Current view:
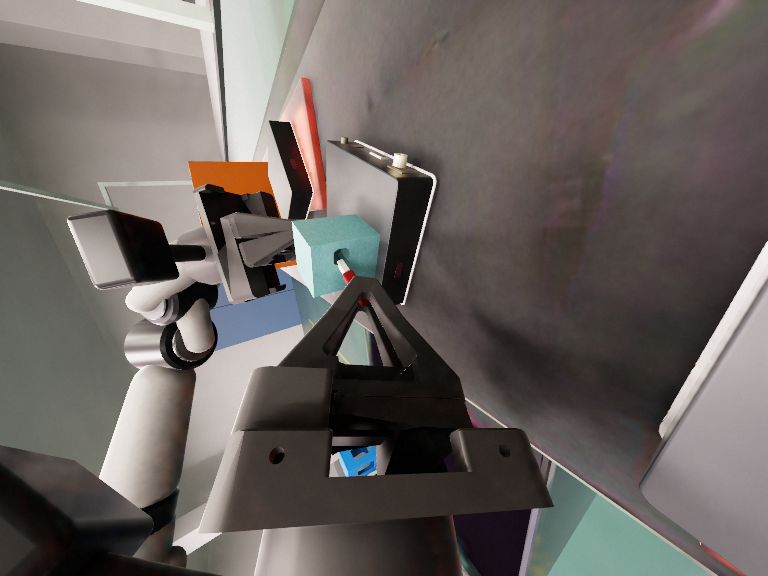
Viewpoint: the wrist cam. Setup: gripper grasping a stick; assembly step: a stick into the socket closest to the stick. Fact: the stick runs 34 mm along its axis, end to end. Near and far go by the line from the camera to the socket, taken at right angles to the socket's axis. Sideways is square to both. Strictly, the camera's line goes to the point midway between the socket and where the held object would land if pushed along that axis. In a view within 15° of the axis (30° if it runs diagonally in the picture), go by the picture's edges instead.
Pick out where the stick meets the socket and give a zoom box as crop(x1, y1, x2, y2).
crop(290, 200, 390, 300)
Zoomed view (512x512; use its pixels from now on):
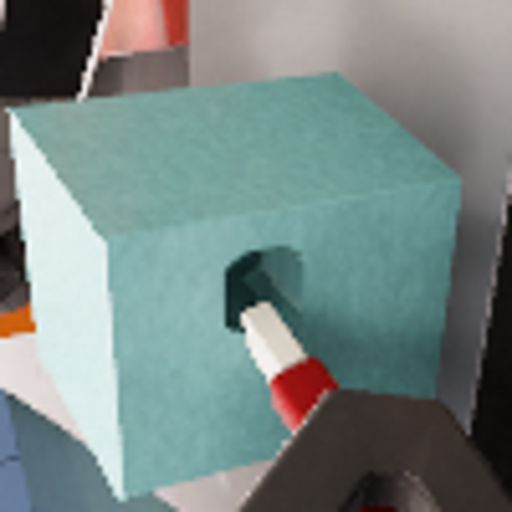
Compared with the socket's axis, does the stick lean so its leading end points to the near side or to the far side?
Near side
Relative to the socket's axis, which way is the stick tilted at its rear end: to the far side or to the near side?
Far side
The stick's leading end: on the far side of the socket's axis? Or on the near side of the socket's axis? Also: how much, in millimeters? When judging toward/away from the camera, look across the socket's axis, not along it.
Far side, 2.9 mm
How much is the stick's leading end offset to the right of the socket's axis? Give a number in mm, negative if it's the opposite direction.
-3.4
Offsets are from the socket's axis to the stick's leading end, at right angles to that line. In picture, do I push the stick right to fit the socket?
Yes
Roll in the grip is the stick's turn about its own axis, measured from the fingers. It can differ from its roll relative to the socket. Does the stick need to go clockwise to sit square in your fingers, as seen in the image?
Yes
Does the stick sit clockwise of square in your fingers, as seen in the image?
No
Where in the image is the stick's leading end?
[258, 327]
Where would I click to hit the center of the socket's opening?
[264, 290]
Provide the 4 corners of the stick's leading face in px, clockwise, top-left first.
[240, 310], [267, 299], [275, 342], [250, 353]
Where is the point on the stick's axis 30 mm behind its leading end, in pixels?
[376, 498]
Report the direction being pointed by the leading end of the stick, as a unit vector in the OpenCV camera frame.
[-0.53, -0.69, 0.49]
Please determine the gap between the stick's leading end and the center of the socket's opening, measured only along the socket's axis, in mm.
1.2 mm
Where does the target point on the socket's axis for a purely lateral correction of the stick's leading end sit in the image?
[268, 295]
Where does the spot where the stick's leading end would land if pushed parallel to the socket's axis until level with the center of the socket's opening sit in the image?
[254, 321]
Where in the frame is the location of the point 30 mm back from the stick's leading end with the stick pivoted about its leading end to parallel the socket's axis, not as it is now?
[371, 469]
